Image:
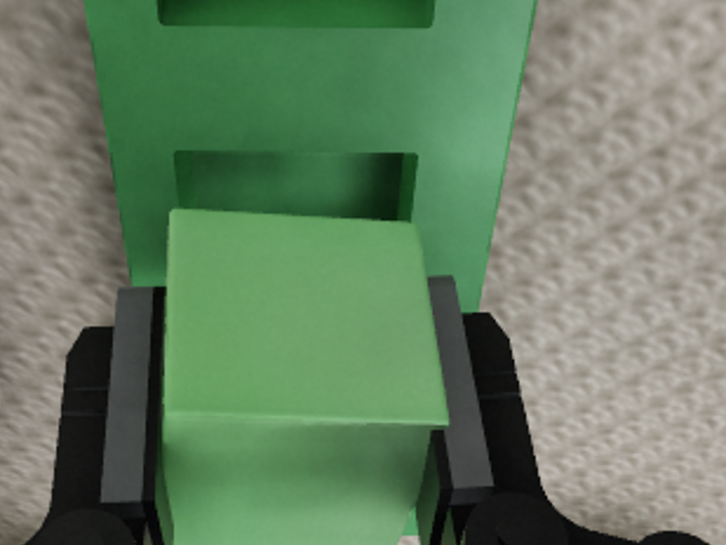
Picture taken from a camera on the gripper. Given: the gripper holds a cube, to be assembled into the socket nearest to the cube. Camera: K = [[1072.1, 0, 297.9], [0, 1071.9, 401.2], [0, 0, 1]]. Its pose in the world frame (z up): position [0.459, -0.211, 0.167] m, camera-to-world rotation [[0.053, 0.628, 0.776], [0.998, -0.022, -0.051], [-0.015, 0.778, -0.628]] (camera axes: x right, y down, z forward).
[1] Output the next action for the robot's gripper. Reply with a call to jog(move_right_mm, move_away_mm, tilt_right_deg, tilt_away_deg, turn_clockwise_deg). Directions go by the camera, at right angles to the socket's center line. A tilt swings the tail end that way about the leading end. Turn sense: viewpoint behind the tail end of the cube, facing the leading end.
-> jog(2.0, 2.3, -4, -3, -7)
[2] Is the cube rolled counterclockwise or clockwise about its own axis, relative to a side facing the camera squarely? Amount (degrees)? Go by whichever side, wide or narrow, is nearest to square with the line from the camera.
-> Clockwise, 9°
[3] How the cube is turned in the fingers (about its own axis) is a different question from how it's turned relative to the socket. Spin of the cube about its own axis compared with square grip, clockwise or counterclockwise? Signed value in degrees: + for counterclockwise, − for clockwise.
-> -7
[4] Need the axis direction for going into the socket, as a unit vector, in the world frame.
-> [0.00, 0.00, -1.00]
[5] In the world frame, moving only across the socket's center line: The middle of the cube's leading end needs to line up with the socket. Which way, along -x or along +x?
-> +x
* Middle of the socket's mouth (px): [295, 243]
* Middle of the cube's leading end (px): [281, 295]
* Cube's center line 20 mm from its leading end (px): [287, 399]
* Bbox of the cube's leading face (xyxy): [162, 205, 419, 369]
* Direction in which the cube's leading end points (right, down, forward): [-0.05, -0.81, 0.58]
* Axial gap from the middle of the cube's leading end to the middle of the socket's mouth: 14.7 mm
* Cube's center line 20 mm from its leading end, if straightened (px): [278, 394]
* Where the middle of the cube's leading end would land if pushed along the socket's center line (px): [283, 232]
